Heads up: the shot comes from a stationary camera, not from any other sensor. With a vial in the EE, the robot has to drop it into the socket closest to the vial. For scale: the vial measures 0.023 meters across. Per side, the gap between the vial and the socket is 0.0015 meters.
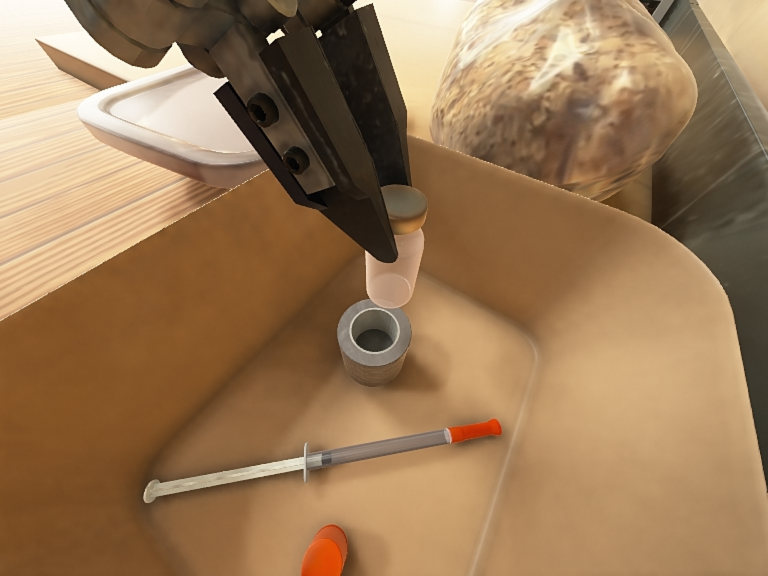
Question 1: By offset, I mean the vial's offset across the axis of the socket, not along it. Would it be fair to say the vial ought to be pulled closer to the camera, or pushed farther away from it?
pulled
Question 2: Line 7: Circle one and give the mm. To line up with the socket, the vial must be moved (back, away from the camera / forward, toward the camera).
Forward, toward the camera, 10.0 mm
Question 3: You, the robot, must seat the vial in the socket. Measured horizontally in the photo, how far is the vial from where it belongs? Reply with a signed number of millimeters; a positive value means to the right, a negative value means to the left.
+6.2 mm
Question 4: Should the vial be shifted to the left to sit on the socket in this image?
Yes
